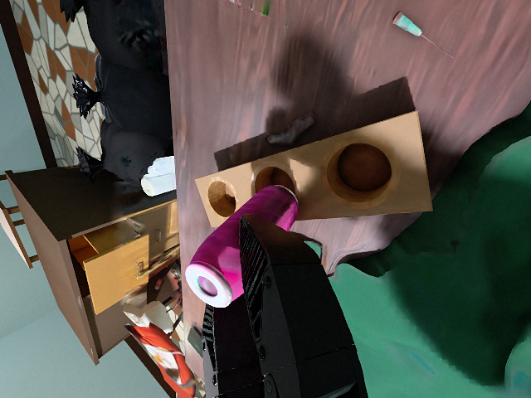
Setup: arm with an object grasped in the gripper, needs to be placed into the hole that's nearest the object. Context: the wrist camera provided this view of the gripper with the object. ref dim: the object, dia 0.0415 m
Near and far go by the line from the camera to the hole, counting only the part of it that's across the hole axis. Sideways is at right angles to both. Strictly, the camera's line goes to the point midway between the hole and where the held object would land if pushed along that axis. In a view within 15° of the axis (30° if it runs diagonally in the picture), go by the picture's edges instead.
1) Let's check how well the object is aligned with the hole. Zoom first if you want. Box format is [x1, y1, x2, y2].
[150, 120, 350, 320]
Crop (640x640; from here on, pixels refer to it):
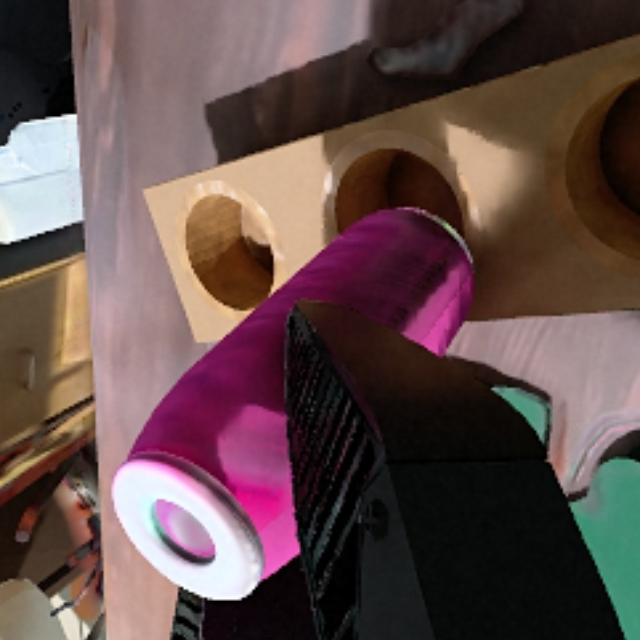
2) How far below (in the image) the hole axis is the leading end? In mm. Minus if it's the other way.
13.7
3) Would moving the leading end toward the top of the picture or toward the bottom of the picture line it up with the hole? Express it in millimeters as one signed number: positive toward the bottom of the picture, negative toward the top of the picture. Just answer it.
-13.7
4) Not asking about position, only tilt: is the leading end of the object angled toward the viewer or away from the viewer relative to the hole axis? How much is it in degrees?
3 degrees away
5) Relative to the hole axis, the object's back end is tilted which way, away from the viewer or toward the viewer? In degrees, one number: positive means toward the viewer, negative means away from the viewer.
3
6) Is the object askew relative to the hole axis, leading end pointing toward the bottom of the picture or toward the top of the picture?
Up
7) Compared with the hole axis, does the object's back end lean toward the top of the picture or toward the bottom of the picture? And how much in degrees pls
9 degrees down
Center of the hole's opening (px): [395, 222]
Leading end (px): [414, 265]
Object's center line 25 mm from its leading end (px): [378, 307]
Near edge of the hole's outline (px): [451, 187]
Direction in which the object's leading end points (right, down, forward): [0.43, -0.42, 0.80]
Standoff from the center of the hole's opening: 3.5 mm
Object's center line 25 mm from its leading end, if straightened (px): [367, 296]
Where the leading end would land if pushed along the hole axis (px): [419, 261]
